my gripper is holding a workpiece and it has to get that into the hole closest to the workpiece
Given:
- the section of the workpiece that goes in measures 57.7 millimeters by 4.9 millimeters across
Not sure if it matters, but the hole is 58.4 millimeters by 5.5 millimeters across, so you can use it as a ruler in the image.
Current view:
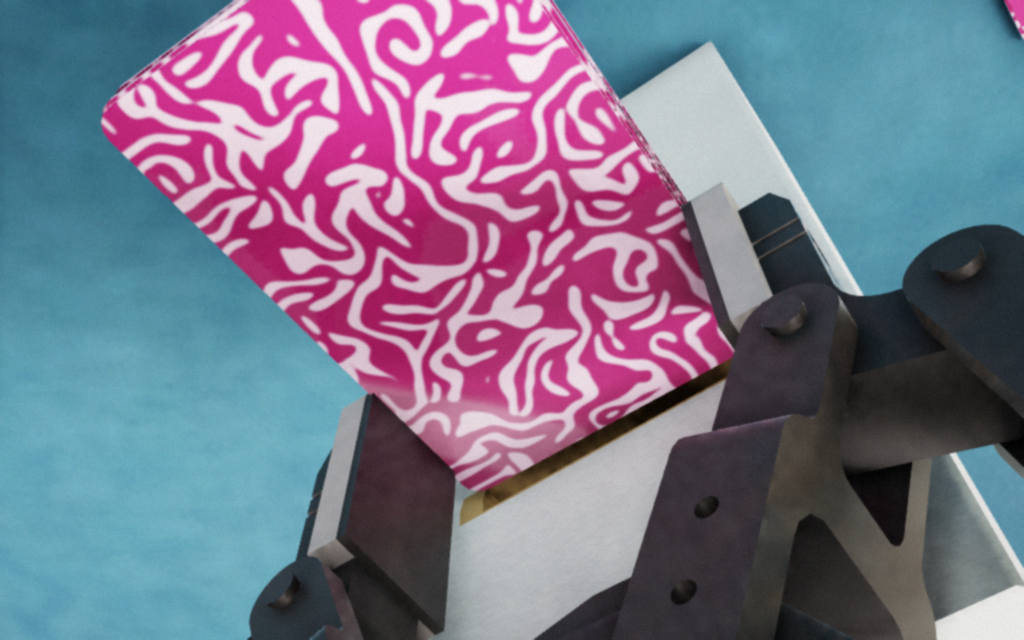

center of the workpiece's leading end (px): [616, 412]
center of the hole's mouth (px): [623, 422]
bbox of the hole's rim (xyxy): [482, 326, 779, 511]
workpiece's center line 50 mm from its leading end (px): [438, 199]
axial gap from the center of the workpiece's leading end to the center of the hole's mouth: 2 mm
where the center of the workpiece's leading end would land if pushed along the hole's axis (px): [624, 421]

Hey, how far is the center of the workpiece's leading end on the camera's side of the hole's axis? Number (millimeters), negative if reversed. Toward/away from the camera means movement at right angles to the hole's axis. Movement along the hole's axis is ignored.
0

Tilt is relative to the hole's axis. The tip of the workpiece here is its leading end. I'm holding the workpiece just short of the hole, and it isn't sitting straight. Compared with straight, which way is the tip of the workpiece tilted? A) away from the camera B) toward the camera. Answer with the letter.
A

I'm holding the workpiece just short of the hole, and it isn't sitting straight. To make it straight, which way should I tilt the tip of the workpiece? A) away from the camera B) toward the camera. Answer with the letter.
B
